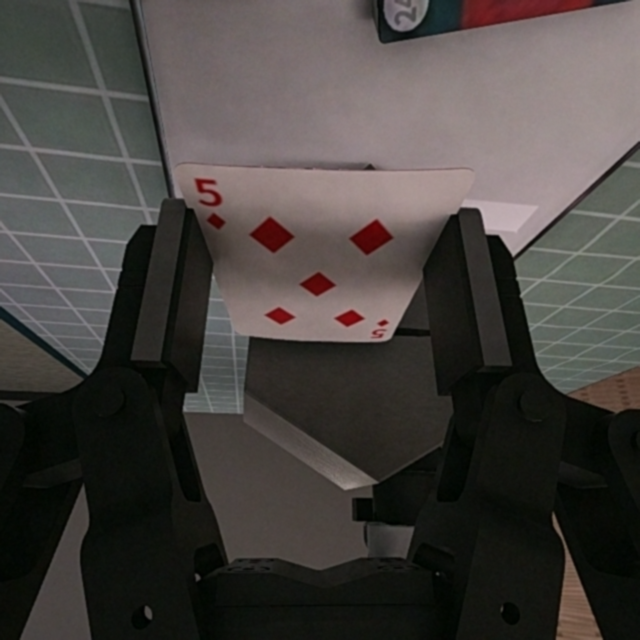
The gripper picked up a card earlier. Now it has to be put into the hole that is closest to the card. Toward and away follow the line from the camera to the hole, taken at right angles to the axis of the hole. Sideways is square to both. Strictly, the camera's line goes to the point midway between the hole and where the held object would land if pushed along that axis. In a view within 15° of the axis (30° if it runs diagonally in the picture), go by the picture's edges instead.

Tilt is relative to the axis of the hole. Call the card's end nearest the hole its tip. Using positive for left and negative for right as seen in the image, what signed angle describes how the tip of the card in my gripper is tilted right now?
-5°
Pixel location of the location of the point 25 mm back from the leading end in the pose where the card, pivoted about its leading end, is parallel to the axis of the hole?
[325, 309]
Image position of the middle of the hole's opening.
[375, 330]
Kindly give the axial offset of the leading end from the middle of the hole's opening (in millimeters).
11.3
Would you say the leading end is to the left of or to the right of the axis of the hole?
left
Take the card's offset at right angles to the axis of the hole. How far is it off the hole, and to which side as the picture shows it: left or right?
19.0 mm to the left
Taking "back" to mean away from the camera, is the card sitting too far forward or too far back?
too far forward
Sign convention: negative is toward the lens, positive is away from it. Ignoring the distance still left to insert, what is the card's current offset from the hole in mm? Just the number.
-22.1
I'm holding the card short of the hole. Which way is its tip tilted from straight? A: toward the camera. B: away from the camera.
B
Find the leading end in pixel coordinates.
[313, 339]
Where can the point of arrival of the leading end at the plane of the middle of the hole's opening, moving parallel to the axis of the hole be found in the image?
[308, 349]
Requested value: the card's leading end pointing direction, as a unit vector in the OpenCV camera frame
[-0.05, 0.40, 0.92]
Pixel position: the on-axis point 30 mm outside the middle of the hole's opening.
[400, 296]
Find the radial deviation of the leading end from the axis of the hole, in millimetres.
29.1
